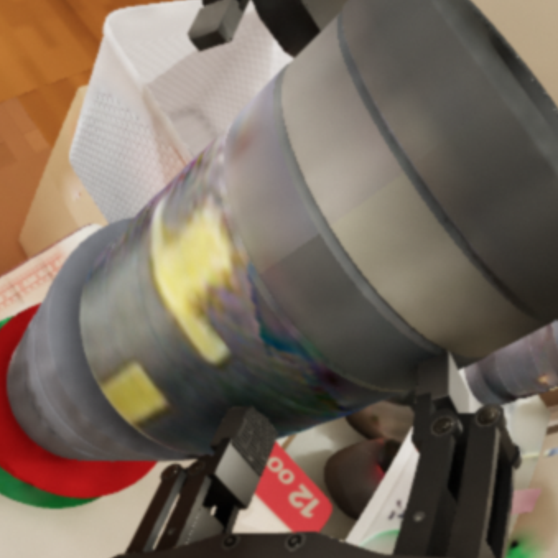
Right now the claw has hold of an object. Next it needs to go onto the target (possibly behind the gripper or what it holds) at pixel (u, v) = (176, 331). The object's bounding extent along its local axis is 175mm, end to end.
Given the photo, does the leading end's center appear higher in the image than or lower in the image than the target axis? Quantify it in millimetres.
lower, 6 mm
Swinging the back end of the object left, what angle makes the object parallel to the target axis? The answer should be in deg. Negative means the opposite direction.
+8
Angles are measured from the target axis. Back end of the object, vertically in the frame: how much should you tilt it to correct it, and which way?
7°, down
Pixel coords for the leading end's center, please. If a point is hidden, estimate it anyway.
(193, 335)
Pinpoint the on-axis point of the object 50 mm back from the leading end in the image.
(262, 292)
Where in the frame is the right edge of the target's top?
(284, 345)
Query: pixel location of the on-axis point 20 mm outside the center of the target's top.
(194, 320)
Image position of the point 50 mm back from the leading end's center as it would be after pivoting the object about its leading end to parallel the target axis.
(249, 303)
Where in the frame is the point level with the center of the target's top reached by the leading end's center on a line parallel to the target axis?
(180, 342)
